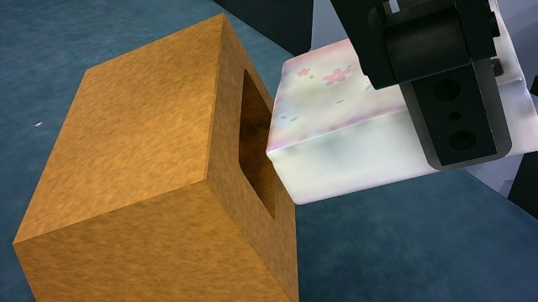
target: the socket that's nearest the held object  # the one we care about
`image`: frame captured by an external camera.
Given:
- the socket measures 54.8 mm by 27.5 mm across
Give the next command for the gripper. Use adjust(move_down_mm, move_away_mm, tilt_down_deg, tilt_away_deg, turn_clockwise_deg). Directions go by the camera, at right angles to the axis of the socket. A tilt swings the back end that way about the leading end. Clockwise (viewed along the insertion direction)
adjust(0.1, 0.3, -3, 7, -3)
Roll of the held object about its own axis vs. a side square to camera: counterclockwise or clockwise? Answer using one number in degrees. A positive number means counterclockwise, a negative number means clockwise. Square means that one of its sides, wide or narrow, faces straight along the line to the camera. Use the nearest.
33.8
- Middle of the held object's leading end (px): (286, 128)
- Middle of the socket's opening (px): (258, 138)
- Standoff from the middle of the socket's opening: 10 mm
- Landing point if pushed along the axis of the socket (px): (258, 138)
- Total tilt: 7.3°
